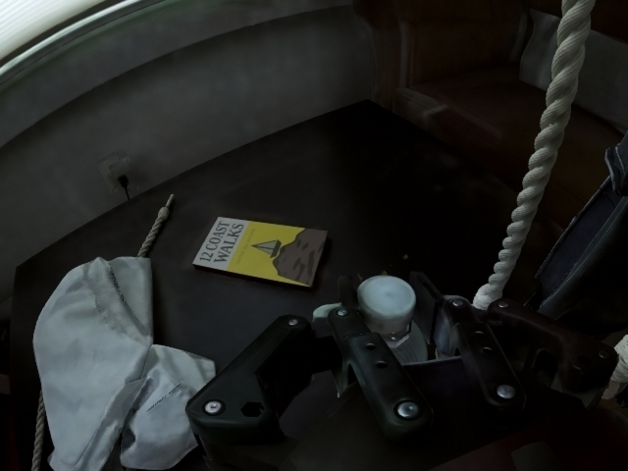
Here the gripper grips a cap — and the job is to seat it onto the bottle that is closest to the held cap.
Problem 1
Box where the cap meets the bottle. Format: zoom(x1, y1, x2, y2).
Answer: zoom(320, 270, 440, 390)
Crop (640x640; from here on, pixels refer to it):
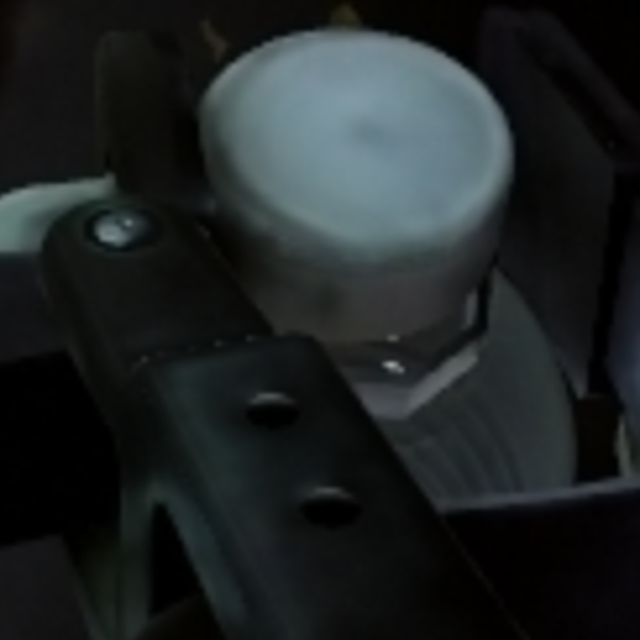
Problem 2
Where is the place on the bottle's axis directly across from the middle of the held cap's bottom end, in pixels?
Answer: (378, 256)
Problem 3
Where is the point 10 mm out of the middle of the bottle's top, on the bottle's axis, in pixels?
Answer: (385, 224)
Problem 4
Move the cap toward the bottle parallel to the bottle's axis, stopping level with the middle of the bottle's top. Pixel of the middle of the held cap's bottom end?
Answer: (339, 236)
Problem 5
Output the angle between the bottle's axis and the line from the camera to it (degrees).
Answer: 26.5 degrees
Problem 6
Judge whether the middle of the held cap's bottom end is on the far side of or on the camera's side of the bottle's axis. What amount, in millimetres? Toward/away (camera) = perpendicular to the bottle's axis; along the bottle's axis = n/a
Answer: far side, 3.1 mm
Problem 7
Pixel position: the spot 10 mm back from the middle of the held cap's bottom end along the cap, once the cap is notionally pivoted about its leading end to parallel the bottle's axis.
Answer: (351, 167)
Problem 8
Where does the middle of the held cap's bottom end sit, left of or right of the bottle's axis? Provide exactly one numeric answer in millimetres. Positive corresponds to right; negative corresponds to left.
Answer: -4.0
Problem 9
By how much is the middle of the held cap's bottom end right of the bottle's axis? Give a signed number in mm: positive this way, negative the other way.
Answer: -4.0
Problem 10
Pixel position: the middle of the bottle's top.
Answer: (374, 272)
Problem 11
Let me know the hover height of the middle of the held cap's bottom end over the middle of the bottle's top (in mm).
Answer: 3.6 mm
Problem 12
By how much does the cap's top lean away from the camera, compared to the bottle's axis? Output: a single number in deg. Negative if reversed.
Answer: 12.5
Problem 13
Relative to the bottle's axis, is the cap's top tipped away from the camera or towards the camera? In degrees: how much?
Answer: away, 12.5 degrees
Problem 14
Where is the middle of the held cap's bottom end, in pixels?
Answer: (342, 219)
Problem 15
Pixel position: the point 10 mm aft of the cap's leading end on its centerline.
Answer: (352, 147)
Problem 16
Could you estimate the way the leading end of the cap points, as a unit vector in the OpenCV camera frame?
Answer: [0.05, 0.80, 0.60]
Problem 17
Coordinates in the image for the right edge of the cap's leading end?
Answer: (495, 244)
